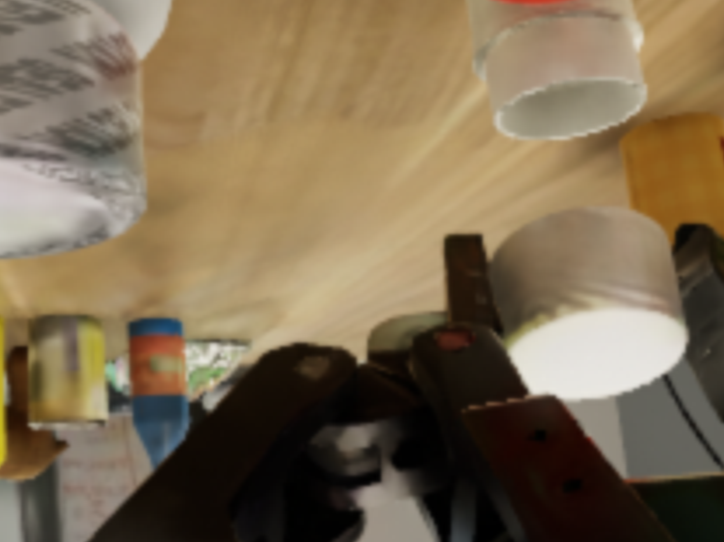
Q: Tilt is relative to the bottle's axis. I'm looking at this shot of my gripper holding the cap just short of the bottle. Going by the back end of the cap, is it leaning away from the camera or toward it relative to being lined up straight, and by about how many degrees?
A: Toward the camera, 21°

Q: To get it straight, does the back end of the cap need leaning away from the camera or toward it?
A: Away from the camera

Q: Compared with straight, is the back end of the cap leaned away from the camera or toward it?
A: Toward the camera

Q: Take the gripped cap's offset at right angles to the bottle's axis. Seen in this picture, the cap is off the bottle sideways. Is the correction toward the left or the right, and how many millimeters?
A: Toward the right, 3.2 mm
